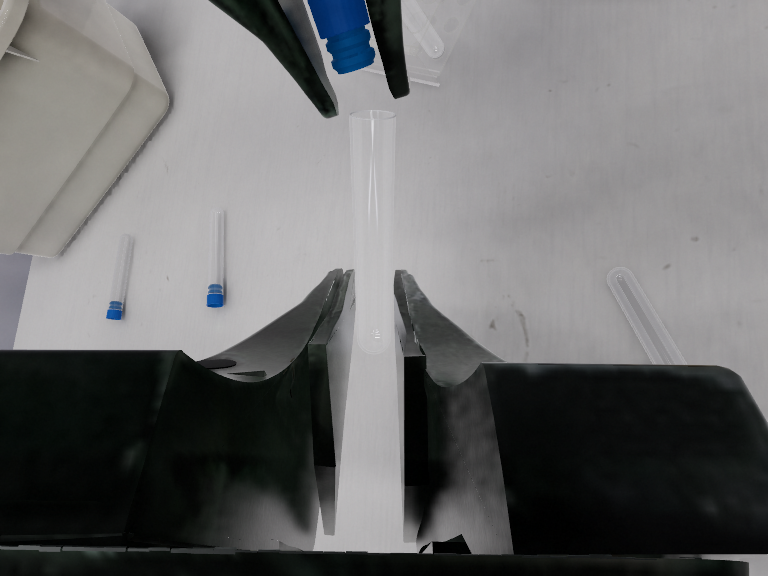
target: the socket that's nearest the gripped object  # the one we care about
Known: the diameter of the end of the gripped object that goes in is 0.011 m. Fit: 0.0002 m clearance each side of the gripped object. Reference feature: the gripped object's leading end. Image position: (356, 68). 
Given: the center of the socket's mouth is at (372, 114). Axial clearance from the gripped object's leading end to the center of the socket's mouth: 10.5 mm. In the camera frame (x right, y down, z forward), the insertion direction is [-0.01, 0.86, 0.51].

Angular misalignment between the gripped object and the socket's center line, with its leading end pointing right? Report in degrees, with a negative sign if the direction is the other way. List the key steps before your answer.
Leading end at (356, 68)
10 mm back along its center line: (343, 23)
If it were straight, that would be at (355, 21)
The difference has a component of 12.1 px left
At about 4.25 px/mm, that's 12.1 / 4.25 = 2.8 mm
Its back end leans asin(2.8 / 10) = 16° that way, so its leading end points right
Answer: 16
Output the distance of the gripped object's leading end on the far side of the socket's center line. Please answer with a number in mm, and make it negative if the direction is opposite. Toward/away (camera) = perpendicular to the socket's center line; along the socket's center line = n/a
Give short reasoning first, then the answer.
Leading end at (356, 68), socket at (372, 114)
Gap along the axis ≈ 10.5 mm
Pushed straight in, it lands at (357, 113)
Its miss has a component of 1.2 px away from the camera
Scale that way ≈ 0.74 px/mm
Offset = 1.2 / 0.74 = 1.6 mm
Answer: 1.6
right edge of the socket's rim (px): (394, 114)
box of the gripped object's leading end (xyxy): [335, 60, 377, 75]
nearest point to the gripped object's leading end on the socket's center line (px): (372, 68)
